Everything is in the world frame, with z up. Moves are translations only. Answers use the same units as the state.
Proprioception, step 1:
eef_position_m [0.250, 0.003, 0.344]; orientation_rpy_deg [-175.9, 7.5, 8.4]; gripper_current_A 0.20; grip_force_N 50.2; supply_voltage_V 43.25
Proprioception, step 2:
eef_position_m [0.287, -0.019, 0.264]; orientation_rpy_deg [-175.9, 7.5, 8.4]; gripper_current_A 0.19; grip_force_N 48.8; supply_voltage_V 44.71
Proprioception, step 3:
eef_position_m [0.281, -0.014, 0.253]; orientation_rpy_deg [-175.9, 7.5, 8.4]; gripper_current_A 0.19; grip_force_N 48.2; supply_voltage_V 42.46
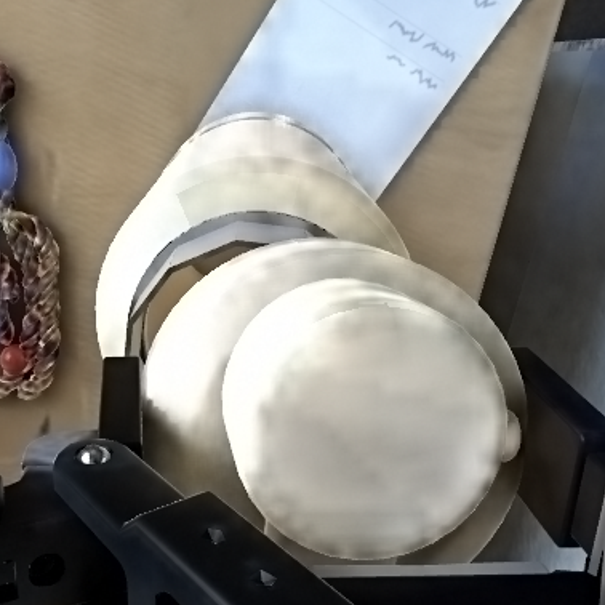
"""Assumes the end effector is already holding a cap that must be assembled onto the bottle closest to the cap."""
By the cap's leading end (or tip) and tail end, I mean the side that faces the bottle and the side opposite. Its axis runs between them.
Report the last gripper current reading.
0.19 A
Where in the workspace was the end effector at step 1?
[0.250, 0.003, 0.344]
